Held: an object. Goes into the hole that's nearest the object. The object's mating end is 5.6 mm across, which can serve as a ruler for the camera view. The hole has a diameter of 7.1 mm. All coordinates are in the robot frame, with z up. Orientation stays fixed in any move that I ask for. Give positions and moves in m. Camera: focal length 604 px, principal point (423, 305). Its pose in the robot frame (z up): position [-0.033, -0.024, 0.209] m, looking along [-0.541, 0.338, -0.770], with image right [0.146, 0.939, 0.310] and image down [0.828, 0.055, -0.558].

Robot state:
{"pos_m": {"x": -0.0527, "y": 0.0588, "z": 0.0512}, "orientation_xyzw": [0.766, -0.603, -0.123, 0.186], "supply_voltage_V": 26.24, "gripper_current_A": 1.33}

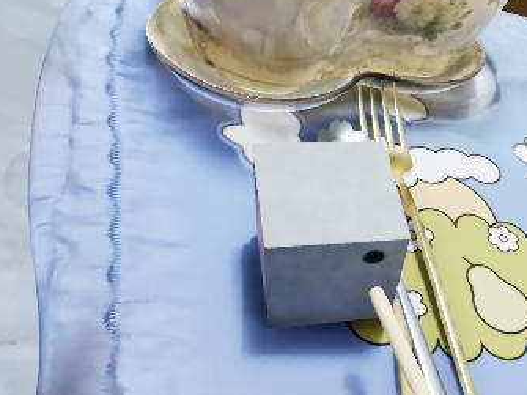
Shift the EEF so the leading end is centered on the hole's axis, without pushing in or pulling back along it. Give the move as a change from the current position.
{"x": 0.0000, "y": 0.0000, "z": 0.0062}
